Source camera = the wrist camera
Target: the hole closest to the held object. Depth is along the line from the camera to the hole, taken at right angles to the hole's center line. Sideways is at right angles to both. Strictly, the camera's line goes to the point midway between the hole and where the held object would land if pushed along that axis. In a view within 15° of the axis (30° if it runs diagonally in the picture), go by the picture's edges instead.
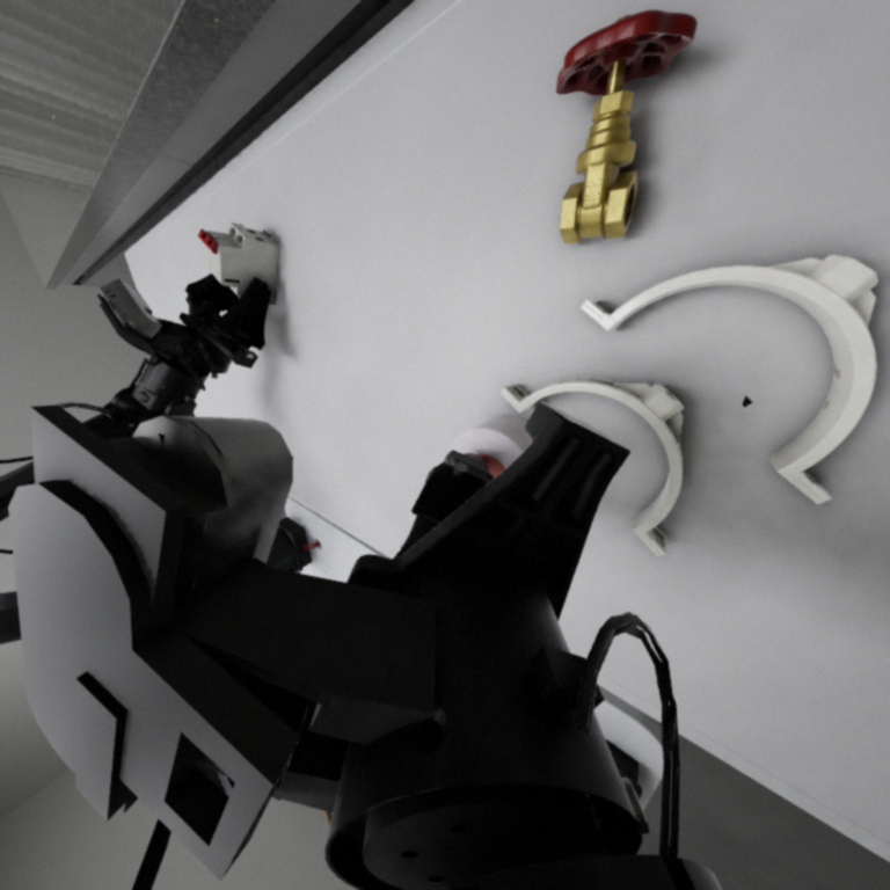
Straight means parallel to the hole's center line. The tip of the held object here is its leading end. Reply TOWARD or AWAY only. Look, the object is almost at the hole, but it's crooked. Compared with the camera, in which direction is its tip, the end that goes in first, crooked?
AWAY

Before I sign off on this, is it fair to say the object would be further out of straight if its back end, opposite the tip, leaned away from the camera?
No

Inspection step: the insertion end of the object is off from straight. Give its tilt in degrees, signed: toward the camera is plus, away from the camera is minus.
-16°

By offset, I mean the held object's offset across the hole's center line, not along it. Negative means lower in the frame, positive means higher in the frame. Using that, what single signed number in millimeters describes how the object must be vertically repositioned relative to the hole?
-9.7 mm

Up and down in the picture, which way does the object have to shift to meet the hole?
Down
